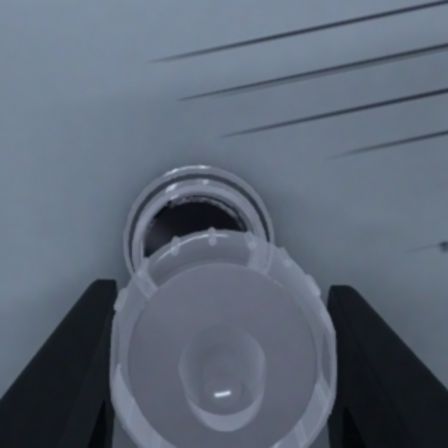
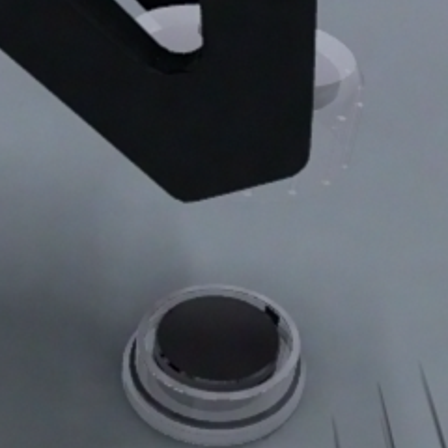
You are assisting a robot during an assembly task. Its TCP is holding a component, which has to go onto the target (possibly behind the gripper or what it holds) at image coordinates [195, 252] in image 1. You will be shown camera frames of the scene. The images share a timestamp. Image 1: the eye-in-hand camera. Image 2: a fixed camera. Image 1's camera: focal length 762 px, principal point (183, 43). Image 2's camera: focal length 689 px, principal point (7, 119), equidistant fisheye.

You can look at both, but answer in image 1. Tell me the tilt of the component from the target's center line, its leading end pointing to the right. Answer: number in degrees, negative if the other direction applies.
1.0
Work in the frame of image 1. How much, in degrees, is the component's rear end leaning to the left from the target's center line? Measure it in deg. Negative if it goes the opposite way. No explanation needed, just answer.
1.0
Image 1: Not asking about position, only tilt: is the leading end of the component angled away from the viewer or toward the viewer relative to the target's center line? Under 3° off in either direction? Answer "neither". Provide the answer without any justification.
away
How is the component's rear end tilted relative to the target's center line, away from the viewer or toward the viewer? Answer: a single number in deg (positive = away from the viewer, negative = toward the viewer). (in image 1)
-5.6
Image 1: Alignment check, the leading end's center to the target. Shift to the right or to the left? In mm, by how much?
2.5 mm left
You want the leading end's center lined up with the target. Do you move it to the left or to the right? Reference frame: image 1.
left
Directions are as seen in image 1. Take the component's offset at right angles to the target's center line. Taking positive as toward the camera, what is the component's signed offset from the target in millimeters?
-1.5 mm
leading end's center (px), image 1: (220, 337)
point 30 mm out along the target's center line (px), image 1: (200, 313)
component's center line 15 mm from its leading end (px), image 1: (223, 375)
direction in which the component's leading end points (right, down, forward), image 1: [0.02, 0.07, 1.00]
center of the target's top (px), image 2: (218, 333)
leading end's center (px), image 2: (228, 135)
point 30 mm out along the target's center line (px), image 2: (237, 165)
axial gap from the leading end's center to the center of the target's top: 35.5 mm
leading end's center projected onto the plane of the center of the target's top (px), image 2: (207, 343)
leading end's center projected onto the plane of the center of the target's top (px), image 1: (210, 259)
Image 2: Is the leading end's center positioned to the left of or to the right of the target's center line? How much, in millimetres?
1.5 mm left
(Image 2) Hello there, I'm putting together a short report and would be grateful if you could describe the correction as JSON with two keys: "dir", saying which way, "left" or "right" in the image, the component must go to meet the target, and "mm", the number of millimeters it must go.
{"dir": "right", "mm": 1.5}
